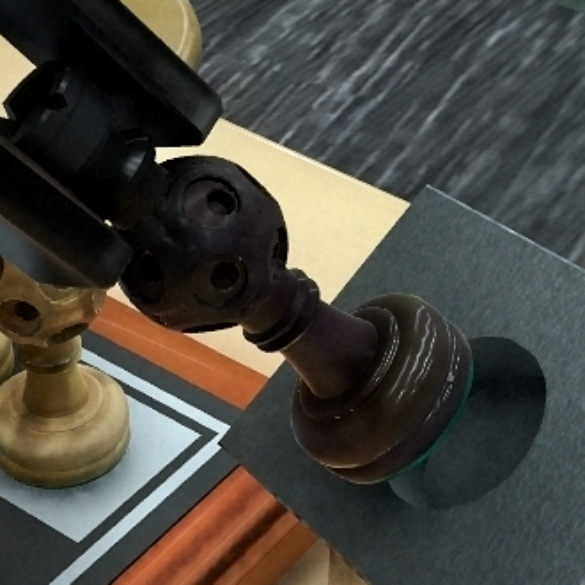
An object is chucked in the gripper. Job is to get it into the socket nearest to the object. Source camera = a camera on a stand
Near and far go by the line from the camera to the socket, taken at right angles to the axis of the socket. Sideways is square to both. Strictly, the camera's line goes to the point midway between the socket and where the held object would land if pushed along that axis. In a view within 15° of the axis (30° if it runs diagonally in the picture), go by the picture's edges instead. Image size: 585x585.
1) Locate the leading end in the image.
(402, 404)
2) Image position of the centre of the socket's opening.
(461, 420)
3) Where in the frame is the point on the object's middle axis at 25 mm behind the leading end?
(296, 320)
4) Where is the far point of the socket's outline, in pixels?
(409, 377)
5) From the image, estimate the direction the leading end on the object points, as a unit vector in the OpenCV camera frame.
[0.63, 0.54, 0.56]
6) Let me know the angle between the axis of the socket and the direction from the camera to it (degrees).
44.3
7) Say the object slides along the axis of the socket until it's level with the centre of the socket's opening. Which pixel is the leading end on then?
(425, 423)
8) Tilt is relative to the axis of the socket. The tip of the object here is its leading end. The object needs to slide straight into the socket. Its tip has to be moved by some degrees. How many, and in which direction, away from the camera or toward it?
7.9 degrees, away from the camera.
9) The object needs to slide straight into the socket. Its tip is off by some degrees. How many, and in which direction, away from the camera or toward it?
7.9 degrees, toward the camera.
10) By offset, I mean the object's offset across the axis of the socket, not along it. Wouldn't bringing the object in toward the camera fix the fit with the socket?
Yes
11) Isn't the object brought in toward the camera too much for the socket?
No
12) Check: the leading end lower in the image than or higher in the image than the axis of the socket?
Lower
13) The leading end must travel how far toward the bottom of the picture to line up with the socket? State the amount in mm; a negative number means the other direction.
-4.1
